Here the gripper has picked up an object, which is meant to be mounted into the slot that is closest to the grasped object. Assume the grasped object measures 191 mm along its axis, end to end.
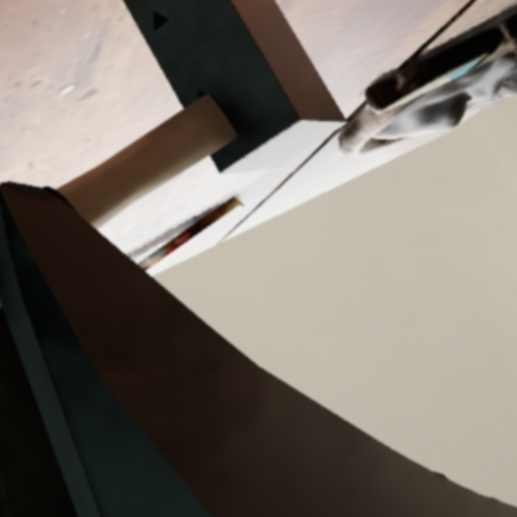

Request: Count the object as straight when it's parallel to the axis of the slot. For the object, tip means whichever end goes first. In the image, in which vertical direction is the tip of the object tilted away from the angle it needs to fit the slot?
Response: Up
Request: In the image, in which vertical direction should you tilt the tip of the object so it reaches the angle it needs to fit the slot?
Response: Down
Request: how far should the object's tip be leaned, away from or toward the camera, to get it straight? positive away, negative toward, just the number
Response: -9°
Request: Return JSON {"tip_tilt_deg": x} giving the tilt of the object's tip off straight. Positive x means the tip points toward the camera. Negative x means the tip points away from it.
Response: {"tip_tilt_deg": -9}
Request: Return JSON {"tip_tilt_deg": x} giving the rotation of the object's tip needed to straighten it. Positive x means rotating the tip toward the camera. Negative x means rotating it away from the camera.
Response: {"tip_tilt_deg": 9}
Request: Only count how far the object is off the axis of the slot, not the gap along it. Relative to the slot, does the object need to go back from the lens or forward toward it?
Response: Back from the lens, 4.2 mm.
